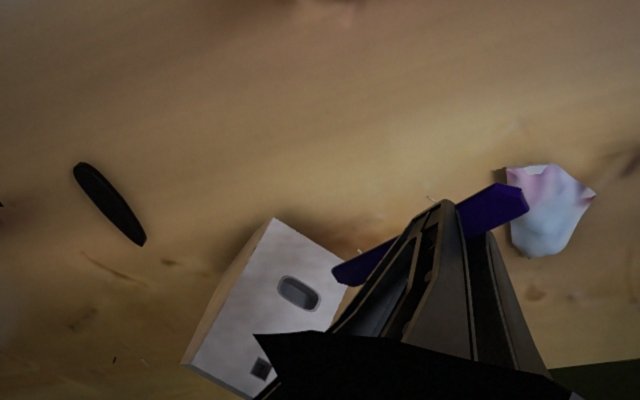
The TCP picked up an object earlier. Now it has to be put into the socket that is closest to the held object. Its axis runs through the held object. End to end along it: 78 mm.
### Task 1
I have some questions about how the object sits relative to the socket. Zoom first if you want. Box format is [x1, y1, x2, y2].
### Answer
[240, 210, 410, 380]
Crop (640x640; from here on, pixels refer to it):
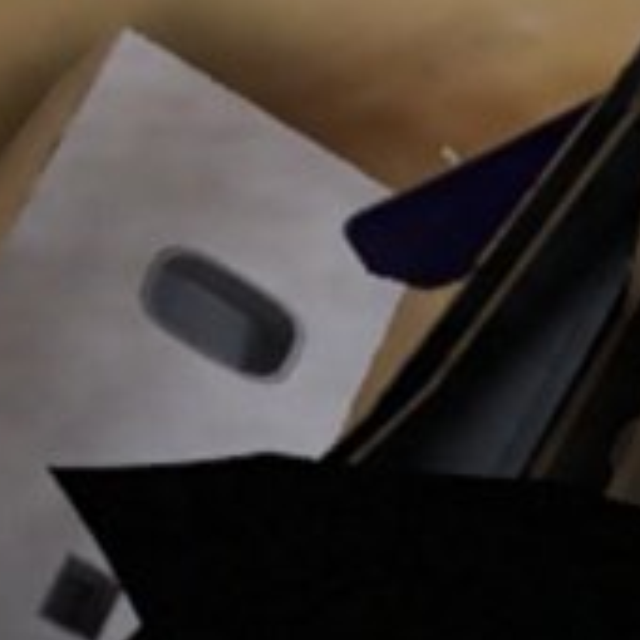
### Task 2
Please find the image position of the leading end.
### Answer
[377, 262]
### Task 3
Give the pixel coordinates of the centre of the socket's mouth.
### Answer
[223, 315]
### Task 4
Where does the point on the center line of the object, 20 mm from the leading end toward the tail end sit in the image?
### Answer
[503, 203]
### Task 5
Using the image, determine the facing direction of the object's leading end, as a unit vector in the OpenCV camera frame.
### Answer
[-0.49, 0.36, 0.79]
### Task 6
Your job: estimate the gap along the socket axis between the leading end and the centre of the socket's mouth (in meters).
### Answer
0.0338 m
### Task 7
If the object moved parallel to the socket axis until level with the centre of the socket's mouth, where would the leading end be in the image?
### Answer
[249, 310]
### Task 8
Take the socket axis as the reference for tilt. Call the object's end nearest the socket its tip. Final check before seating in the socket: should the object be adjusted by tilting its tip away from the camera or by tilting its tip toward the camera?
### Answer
It should be adjusted by tilting its tip 10° away from the camera.
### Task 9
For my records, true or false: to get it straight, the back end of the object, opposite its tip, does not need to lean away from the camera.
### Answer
True
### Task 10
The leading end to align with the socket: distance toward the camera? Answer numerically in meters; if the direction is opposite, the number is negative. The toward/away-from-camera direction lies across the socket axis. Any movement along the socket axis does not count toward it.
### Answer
+0.0029
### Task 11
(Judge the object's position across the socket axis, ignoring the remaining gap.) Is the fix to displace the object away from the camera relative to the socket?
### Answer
No
